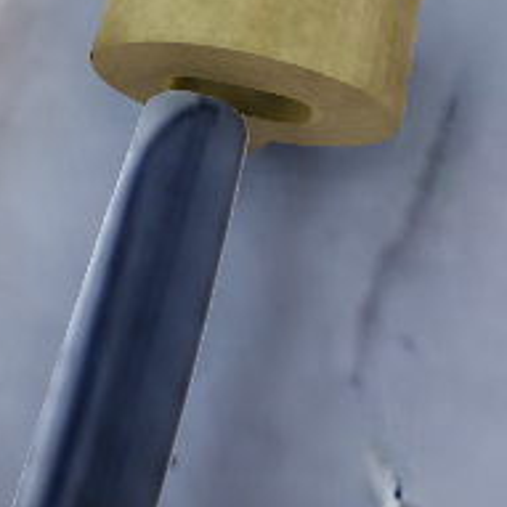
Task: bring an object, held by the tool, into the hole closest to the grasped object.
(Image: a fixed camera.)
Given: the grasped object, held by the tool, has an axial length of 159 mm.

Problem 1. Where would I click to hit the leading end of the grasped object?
(203, 97)

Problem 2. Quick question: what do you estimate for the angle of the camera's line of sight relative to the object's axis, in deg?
78°

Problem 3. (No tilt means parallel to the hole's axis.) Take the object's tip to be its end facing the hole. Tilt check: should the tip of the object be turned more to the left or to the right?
left

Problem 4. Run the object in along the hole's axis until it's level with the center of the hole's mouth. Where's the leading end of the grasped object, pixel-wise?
(206, 85)

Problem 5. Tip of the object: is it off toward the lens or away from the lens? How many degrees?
Toward the lens, 2°

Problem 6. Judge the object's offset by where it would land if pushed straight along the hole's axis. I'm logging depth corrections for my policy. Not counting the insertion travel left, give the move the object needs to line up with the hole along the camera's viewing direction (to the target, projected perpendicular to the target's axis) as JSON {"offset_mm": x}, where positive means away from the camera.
{"offset_mm": 3.6}

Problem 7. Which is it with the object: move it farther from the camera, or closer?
Move it farther from the camera, 3.6 mm.

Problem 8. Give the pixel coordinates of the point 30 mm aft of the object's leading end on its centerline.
(127, 361)

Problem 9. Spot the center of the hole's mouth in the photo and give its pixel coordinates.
(238, 100)

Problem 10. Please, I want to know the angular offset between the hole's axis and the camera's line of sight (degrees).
75°
